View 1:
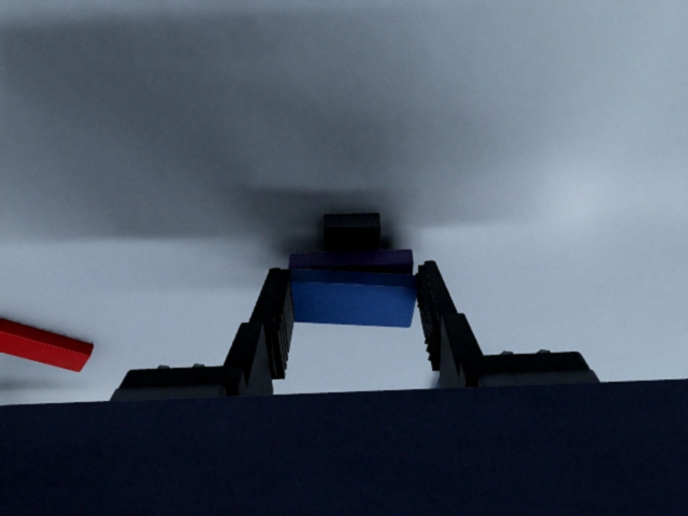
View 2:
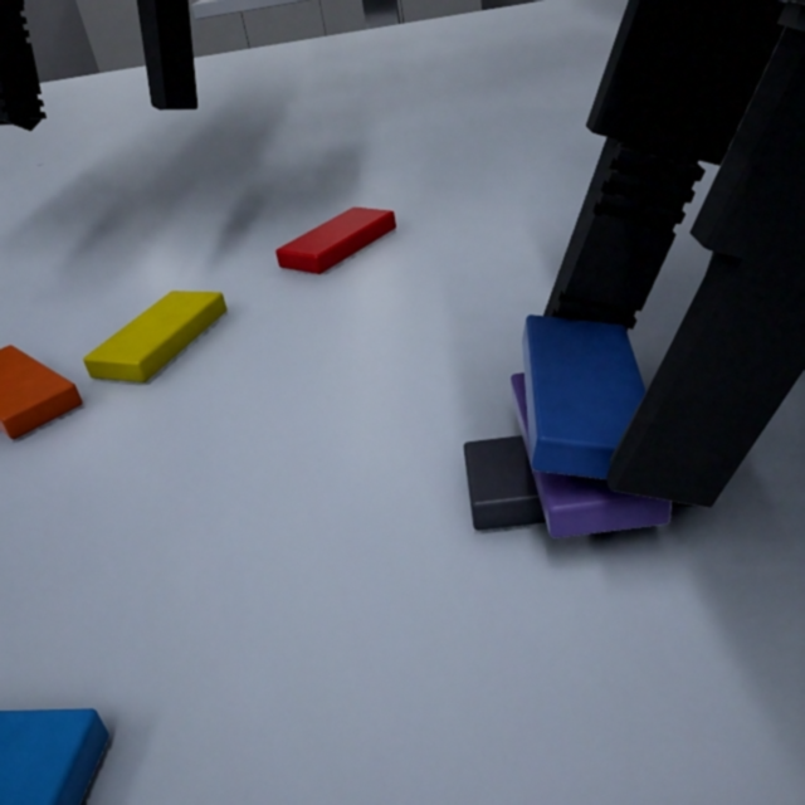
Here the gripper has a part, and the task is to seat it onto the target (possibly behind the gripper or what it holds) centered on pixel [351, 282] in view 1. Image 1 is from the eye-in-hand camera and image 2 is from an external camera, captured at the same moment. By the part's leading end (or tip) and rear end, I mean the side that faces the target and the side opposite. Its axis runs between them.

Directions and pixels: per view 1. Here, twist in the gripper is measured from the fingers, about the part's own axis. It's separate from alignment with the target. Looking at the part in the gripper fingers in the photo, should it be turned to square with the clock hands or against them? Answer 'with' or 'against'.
against

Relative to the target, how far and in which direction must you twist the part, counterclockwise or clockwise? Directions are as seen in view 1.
Twist it 7° counterclockwise.

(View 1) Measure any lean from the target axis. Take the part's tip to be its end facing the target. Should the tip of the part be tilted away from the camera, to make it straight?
No

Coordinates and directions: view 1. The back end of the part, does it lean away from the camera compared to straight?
No

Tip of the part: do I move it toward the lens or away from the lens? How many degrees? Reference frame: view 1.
Toward the lens, 13°
